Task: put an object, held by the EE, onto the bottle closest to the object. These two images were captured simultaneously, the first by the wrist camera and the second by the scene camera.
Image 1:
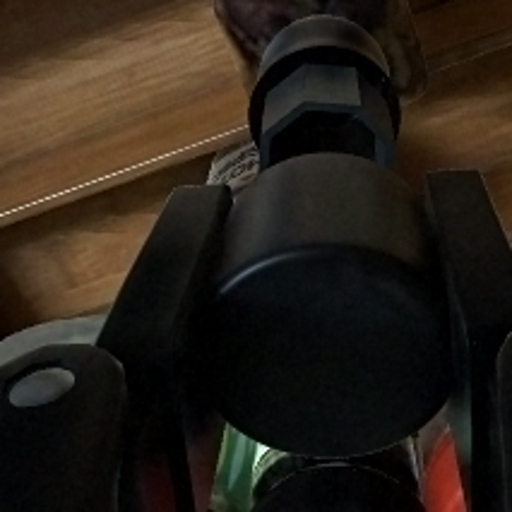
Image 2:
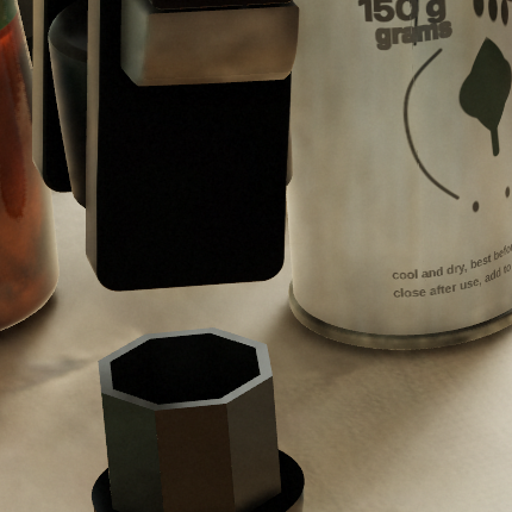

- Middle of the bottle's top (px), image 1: [326, 164]
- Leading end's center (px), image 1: [328, 246]
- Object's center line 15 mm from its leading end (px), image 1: [327, 326]
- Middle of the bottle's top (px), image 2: [184, 368]
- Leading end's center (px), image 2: [181, 179]
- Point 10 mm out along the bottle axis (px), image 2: [178, 292]
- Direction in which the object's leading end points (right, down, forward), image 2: [0.07, 0.90, 0.43]
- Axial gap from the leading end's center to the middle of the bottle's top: 24.4 mm
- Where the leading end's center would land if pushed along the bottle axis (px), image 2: [197, 366]
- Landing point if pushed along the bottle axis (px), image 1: [326, 155]
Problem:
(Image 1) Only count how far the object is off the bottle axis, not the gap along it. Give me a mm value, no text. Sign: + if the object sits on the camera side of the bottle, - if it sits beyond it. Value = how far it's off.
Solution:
1.6
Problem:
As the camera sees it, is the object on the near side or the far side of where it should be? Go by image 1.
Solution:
the near side
